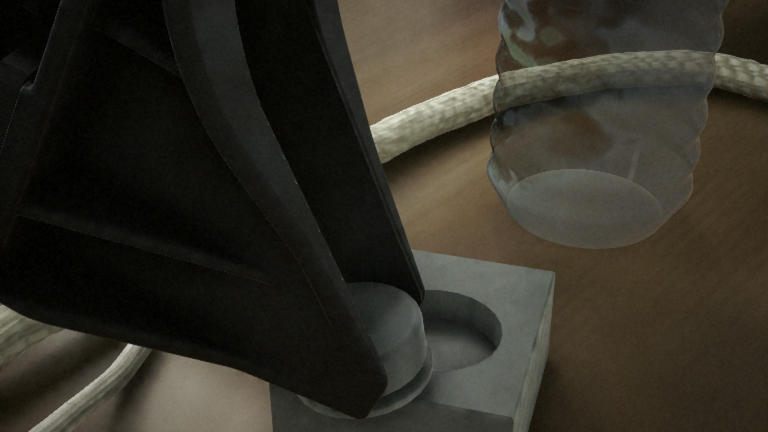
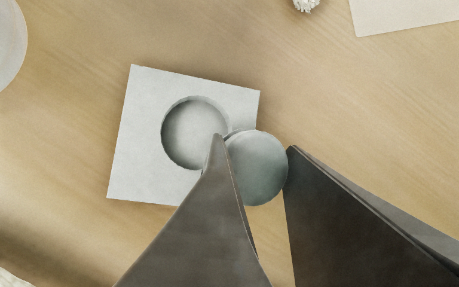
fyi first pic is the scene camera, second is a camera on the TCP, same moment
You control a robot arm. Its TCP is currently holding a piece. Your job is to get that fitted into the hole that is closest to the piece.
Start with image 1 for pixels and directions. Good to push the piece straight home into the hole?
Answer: No. Tilt the piece's tail end 8° right and 3° farther from the camera, pivoting on its lower end. Shift the piece 16 mm right and 18 mm farther from the camera. Then push it straight in.
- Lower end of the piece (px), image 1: x=362, y=370
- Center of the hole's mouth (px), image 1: x=433, y=328
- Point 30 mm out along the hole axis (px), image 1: x=435, y=219
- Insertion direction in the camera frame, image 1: [0.01, 0.85, 0.53]
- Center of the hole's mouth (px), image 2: x=197, y=132
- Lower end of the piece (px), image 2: x=244, y=164
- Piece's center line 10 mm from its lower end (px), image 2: x=252, y=168
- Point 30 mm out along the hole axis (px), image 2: x=206, y=122
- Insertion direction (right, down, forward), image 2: [-0.21, 0.07, 0.97]
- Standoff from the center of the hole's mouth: 3 mm
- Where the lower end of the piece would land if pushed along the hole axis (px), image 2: x=243, y=164
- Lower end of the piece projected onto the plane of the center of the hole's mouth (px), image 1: x=362, y=379
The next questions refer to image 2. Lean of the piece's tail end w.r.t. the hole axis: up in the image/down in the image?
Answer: Down
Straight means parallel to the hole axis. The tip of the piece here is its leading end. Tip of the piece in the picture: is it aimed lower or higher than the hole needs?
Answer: higher
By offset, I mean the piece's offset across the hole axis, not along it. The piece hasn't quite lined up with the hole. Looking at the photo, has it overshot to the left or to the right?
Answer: It has overshot to the right.
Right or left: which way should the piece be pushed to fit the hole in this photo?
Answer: It should be pushed to the left.
